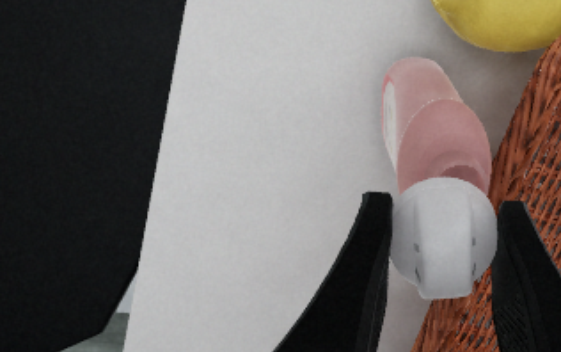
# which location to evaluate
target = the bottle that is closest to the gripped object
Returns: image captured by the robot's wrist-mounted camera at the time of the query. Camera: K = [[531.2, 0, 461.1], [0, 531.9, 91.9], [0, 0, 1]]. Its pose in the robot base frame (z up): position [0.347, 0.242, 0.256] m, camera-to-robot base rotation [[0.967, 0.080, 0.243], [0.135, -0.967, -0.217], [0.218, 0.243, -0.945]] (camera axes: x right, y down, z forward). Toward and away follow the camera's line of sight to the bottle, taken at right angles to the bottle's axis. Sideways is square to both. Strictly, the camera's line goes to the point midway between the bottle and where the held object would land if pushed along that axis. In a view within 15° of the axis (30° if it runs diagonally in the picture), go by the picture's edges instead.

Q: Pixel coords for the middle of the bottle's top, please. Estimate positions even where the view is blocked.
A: [459, 189]
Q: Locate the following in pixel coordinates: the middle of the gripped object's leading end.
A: [441, 226]
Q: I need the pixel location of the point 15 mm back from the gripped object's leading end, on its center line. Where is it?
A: [445, 259]
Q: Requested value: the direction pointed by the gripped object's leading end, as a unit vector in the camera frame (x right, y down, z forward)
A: [-0.10, -0.27, 0.96]
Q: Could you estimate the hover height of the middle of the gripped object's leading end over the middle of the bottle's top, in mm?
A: 25 mm
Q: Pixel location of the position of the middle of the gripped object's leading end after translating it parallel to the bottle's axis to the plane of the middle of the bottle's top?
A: [426, 186]
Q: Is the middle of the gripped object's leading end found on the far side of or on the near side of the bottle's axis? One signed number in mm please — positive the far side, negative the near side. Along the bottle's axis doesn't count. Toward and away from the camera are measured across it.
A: -6
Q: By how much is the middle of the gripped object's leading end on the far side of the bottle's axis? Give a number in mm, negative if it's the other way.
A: -6
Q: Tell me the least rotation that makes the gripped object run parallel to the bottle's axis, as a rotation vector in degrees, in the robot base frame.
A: [-2, 6, 0]
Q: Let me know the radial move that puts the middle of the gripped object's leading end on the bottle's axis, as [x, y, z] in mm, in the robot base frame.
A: [10.4, -0.8, 0.0]
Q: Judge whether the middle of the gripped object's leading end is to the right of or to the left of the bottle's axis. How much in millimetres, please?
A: left, 9 mm
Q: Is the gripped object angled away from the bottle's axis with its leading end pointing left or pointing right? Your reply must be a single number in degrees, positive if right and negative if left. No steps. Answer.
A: 7
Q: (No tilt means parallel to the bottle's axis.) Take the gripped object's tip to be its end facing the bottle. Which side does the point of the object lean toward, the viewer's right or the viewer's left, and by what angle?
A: The viewer's right, 7°
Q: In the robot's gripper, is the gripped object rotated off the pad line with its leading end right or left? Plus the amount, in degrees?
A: left, 2°
